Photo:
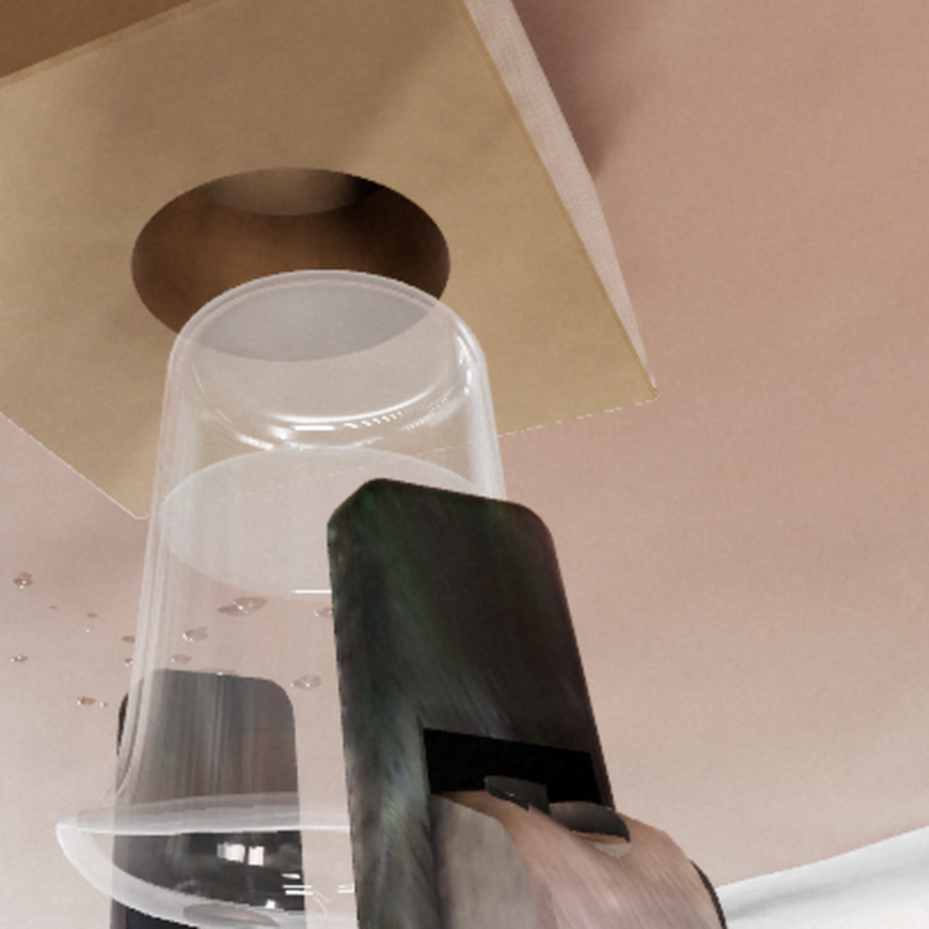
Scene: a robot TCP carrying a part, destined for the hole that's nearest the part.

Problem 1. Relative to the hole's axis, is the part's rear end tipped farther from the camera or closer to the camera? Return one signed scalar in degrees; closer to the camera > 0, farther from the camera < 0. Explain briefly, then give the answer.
If it were straight, the part would be seen about 58° from end-on
It's seen about 57° from end-on
Its rear end leans 58 - 57 = 1° closer to the camera, so its leading end points farther from the camera
Answer: 1
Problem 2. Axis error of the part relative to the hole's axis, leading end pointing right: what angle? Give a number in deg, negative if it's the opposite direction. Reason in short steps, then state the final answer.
Leading end at [326, 350]
50 mm back along its center line: [330, 765]
If it were straight, that would be at [346, 768]
The difference has a component of 15.8 px left
At about 9.54 px/mm, that's 15.8 / 9.54 = 1.7 mm
Its rear end leans asin(1.7 / 50) = 2° that way, so its leading end points right
Answer: 2
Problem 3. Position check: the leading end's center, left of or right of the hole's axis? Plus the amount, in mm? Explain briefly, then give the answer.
Leading end at [326, 350], hole at [290, 274]
Gap along the axis ≈ 13.6 mm
Pushed straight in, it lands at [322, 271]
Its miss has a component of 32.4 px right
Scale that way ≈ 6.64 px/mm
Offset = 32.4 / 6.64 = 4.9 mm
Answer: 4.9 mm right
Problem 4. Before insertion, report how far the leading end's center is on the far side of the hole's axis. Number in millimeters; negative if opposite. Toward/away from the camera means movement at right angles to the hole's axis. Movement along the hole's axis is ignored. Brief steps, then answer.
Leading end at [326, 350], hole at [290, 274]
Gap along the axis ≈ 13.6 mm
Pushed straight in, it lands at [322, 271]
Its miss has a component of 2.4 px closer to the camera
Scale that way ≈ 4.01 px/mm
Offset = 2.4 / 4.01 = 0.6 mm
Answer: -0.6
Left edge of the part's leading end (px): [183, 349]
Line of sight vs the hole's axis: 54 deg
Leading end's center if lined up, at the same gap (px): [291, 353]
